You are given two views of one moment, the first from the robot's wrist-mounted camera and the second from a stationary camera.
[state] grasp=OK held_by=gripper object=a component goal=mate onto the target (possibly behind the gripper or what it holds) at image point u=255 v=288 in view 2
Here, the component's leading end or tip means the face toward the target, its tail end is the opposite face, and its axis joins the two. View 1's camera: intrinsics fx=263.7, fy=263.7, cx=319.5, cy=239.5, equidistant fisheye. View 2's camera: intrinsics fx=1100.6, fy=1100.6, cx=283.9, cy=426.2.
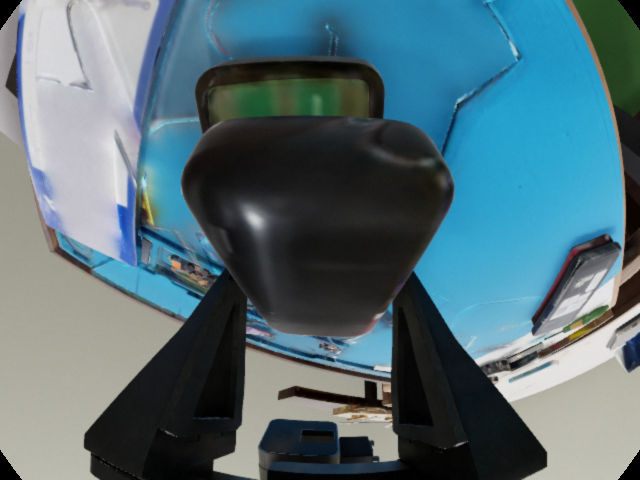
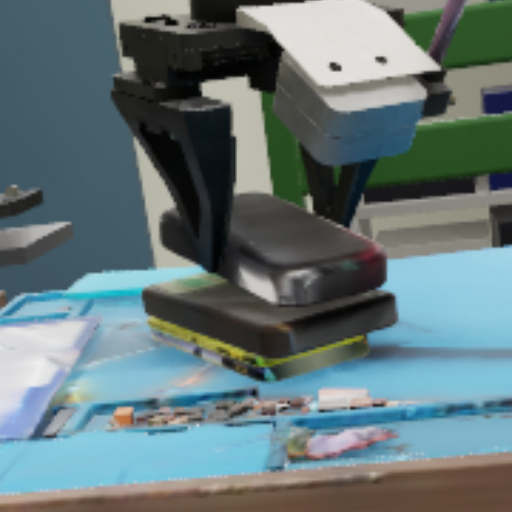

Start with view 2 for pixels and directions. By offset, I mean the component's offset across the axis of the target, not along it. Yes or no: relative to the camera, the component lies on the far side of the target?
Yes
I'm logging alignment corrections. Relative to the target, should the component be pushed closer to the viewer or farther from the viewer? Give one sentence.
It should be pushed closer to the viewer.
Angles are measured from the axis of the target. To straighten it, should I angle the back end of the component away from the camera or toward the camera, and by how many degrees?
Away from the camera, 8 degrees
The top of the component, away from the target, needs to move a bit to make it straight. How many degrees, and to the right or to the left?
5° to the left
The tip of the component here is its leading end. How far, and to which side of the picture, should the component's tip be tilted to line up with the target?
5° to the right
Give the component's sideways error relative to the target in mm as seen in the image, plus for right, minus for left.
+6.5 mm
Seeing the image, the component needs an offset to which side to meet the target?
The left
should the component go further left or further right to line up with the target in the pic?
further left
